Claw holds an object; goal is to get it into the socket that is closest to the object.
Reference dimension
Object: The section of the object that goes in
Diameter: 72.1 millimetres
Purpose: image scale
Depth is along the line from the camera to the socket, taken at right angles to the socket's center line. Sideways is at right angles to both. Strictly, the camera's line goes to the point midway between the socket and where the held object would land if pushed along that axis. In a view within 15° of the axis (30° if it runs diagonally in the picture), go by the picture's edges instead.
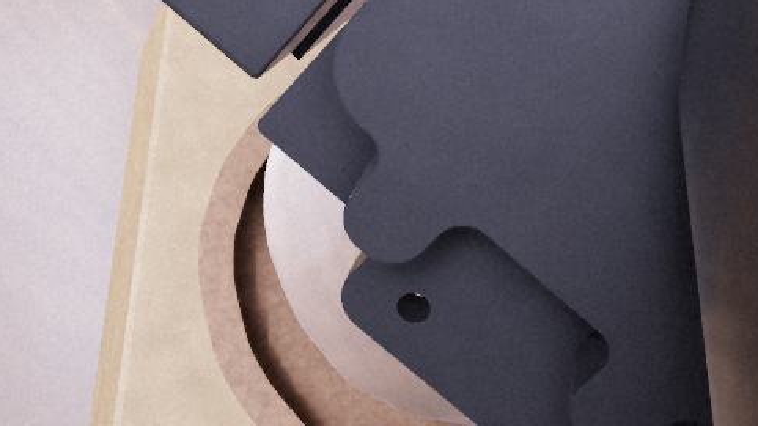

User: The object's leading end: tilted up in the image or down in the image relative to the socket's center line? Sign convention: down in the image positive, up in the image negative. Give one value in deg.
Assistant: 0

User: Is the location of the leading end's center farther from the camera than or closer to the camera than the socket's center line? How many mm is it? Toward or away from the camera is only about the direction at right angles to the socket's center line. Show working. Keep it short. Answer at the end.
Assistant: Leading end at [451, 221], socket at [424, 267]
Gap along the axis ≈ 18.8 mm
Pushed straight in, it lands at [410, 246]
Its miss has a component of 1.5 px closer to the camera
Scale that way ≈ 4.66 px/mm
Offset = 1.5 / 4.66 = 0.3 mm
Final answer: 0.3 mm closer

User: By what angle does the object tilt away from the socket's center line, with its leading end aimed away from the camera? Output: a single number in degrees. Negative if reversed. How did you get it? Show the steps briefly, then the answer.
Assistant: Leading end at [451, 221]
10 mm back along its center line: [479, 203]
If it were straight, that would be at [475, 206]
The difference has a component of 5.0 px farther from the camera
At about 5.01 px/mm, that's 5.0 / 5.01 = 1.0 mm
Its tail end leans asin(1.0 / 10) = 6° that way, so its leading end points closer to the camera
Final answer: -6
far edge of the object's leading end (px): [577, 148]
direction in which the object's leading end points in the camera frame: [-0.52, 0.41, 0.75]
